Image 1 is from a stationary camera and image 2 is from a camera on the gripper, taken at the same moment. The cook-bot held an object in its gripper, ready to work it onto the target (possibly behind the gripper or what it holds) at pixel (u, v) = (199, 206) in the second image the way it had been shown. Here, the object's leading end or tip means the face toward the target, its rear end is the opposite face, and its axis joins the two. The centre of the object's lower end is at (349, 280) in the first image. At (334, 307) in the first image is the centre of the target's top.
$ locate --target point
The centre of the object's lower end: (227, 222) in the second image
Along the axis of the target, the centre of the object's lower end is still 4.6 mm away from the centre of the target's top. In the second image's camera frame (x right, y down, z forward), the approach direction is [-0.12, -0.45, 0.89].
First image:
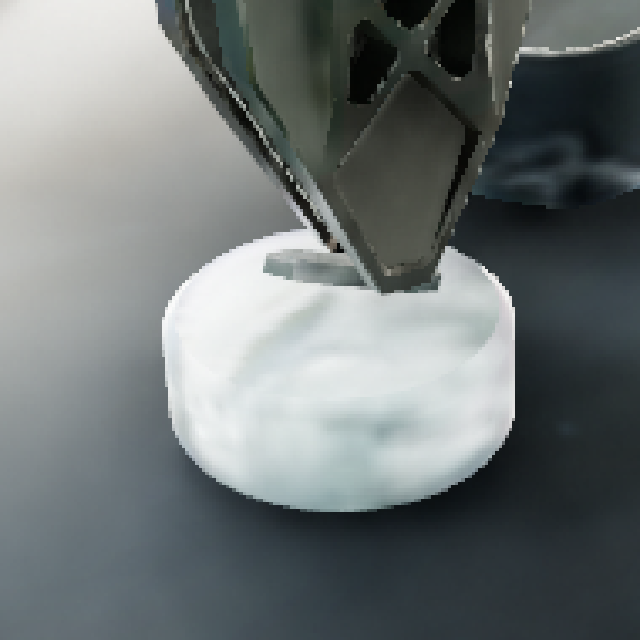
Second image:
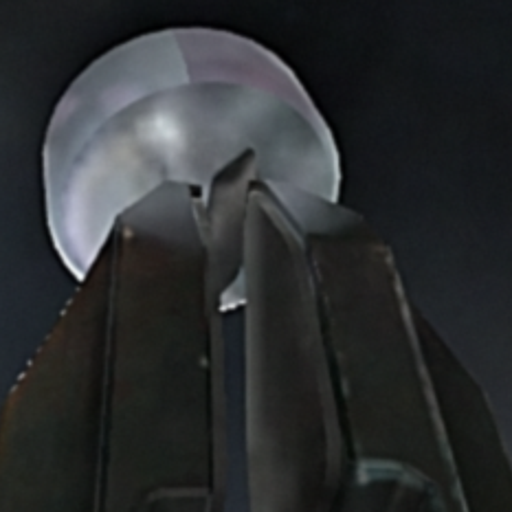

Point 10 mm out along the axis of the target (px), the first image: (329, 226)
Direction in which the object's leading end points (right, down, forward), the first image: [-0.12, 0.94, 0.31]
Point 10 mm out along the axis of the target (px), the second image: (215, 254)
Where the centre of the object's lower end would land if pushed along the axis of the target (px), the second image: (219, 201)
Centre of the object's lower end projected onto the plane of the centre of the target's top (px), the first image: (351, 316)

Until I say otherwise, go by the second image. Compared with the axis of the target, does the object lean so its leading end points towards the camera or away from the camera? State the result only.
Away

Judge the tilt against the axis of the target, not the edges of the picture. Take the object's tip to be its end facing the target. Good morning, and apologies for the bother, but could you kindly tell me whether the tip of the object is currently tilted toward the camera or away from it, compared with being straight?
Away
